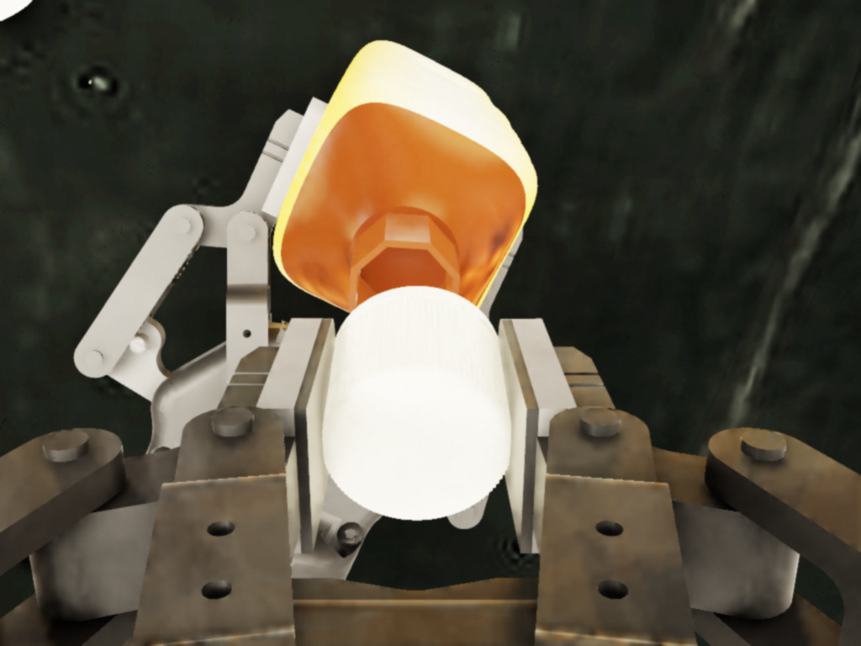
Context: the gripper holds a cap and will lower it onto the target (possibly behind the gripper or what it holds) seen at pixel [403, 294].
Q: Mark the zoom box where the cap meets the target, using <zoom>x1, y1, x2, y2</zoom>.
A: <zoom>200, 160, 550, 510</zoom>
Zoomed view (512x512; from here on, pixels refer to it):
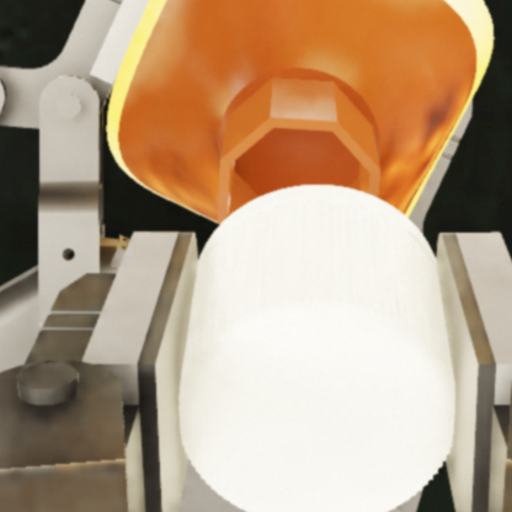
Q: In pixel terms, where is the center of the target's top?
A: (297, 196)
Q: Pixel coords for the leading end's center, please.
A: (317, 293)
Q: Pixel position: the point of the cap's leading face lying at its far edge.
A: (318, 393)
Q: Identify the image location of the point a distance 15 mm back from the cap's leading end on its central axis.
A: (317, 367)
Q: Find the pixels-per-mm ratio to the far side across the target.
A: 6.9
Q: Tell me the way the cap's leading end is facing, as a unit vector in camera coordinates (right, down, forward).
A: [-0.02, -0.50, 0.87]
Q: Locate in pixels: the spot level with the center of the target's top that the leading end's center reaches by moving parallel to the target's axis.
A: (315, 212)
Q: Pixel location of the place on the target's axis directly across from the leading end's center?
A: (297, 275)
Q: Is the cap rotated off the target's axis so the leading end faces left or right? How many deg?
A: 0°
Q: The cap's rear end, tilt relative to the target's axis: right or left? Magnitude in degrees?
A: 0°
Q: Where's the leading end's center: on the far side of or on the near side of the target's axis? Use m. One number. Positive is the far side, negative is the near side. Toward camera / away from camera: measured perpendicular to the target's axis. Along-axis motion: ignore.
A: 0.002
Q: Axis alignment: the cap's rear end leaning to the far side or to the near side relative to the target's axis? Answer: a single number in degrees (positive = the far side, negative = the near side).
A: 9
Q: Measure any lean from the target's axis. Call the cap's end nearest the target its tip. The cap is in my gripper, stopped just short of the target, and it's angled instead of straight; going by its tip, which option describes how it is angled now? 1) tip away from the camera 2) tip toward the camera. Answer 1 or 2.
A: 2
